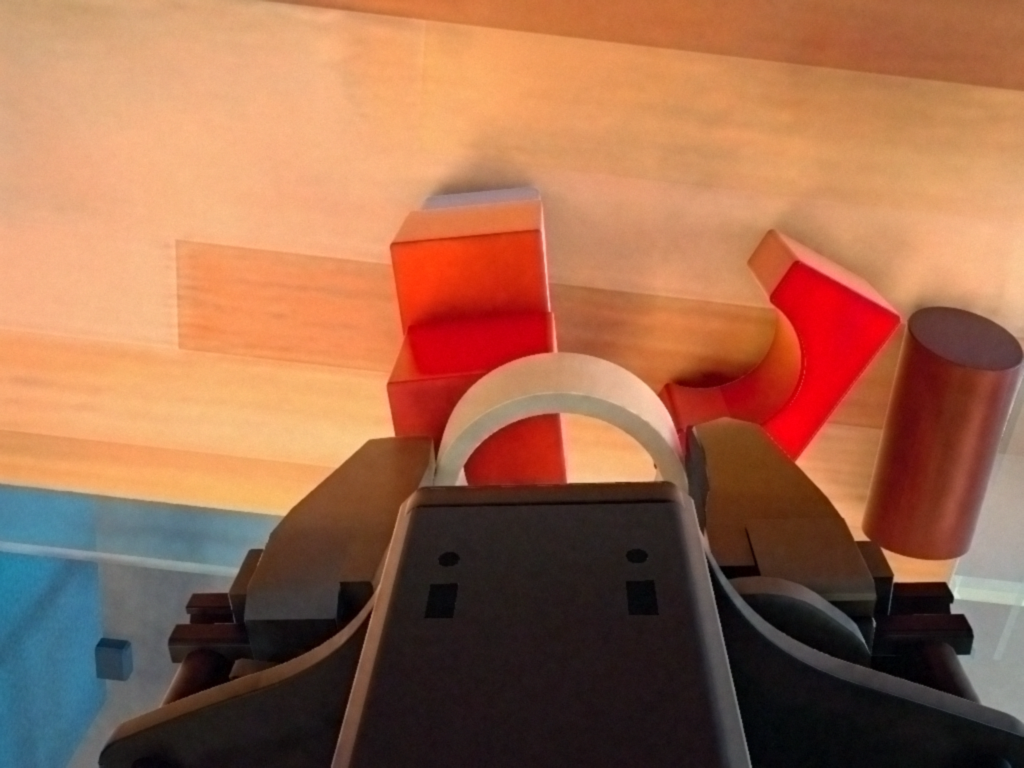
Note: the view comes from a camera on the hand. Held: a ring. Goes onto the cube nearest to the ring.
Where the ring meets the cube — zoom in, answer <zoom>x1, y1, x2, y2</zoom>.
<zoom>170, 150, 760, 740</zoom>
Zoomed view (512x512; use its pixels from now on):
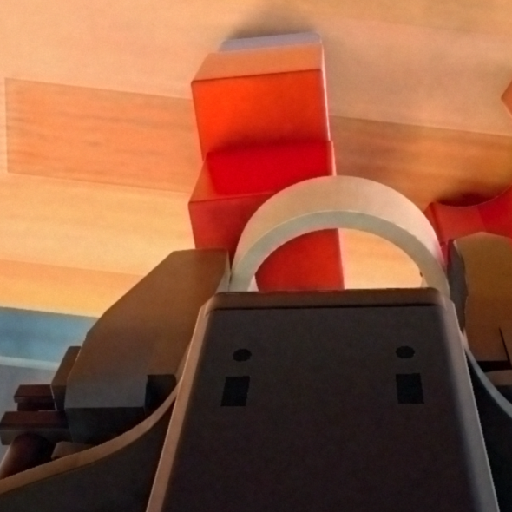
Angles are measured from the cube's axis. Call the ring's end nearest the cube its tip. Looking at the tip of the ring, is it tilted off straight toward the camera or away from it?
Toward
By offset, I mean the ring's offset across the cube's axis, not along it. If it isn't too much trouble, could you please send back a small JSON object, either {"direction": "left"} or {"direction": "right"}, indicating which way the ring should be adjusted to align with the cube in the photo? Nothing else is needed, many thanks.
{"direction": "left"}
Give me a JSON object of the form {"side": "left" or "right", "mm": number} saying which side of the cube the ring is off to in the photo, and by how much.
{"side": "right", "mm": 13.9}
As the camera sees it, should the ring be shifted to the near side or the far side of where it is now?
the far side
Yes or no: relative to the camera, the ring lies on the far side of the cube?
No
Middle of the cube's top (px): [268, 262]
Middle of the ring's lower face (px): [338, 269]
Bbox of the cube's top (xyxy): [185, 188, 347, 330]
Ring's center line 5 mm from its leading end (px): [338, 282]
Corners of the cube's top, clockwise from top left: [185, 202], [334, 188], [347, 319], [208, 330]
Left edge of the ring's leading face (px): [235, 262]
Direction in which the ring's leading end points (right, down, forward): [0.04, -0.43, 0.90]
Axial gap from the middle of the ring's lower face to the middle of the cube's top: 3.6 mm
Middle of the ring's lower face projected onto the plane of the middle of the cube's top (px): [337, 261]
